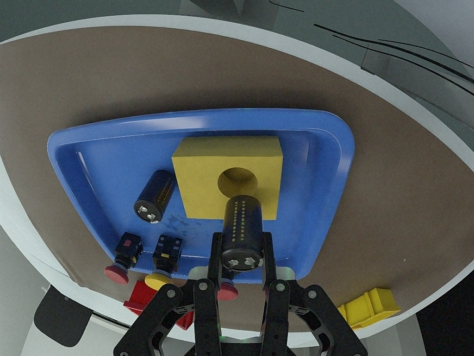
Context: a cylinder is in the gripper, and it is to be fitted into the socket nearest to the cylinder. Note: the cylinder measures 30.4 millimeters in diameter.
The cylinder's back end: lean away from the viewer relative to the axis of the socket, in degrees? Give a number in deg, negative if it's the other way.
0
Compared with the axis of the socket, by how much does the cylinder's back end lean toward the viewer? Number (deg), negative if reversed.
0
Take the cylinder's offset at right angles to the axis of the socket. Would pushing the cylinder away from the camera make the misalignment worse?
Yes
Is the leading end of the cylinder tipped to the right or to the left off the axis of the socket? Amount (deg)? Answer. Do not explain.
0°
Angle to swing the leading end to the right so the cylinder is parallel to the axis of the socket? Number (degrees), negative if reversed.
0
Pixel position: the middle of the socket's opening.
[237, 184]
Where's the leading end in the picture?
[243, 207]
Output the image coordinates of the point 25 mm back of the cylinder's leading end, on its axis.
[242, 231]
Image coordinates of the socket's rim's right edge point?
[257, 185]
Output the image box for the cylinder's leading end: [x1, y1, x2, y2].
[225, 194, 262, 220]
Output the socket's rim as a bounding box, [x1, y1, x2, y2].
[217, 167, 257, 199]
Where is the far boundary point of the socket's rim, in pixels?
[236, 199]
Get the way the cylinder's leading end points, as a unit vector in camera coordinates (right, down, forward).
[0.05, -0.59, 0.81]
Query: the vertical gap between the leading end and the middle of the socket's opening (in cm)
1.23
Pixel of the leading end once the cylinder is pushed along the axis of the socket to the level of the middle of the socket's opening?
[244, 198]
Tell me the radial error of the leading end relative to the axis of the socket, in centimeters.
1.61
